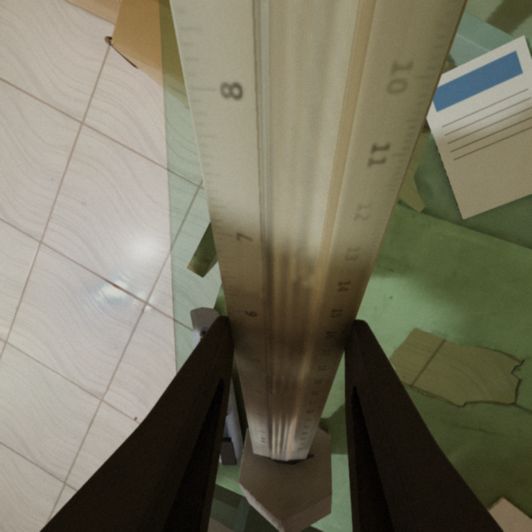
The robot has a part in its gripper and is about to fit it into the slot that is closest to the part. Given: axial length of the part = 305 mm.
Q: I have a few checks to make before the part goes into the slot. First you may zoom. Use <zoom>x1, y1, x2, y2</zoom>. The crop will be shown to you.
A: <zoom>140, 280, 360, 500</zoom>
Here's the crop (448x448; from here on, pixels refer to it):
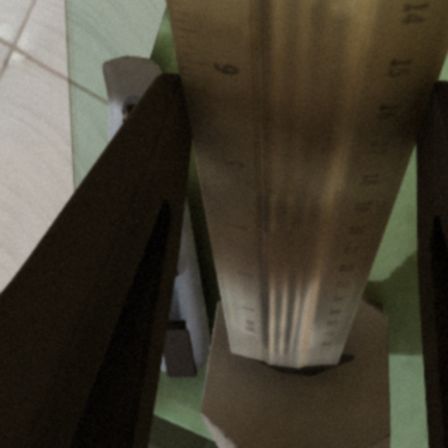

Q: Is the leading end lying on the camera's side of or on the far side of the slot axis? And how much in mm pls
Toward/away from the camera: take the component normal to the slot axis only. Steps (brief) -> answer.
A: Leading end at (283, 360), slot at (296, 362)
Gap along the axis ≈ 16.0 mm
Pushed straight in, it lands at (288, 379)
Its miss has a component of 14.4 px towards the camera
Scale that way ≈ 3.56 px/mm
Offset = 14.4 / 3.56 = 4.0 mm
Answer: 4.0 mm to the camera's side

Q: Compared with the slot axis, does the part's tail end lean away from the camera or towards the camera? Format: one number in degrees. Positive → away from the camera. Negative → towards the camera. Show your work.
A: Leading end at (283, 360)
50 mm back along its center line: (287, 312)
If it were straight, that would be at (265, 286)
The difference has a component of 30.3 px towards the camera
At about 4.27 px/mm, that's 30.3 / 4.27 = 7.1 mm
Its tail end leans asin(7.1 / 50) = 8° that way, so its leading end points away from the camera
Answer: -8

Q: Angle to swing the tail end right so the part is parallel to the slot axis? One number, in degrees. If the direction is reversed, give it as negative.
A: -4
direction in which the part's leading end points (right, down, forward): [0.02, 0.67, 0.74]
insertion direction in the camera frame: [0.12, 0.76, 0.64]
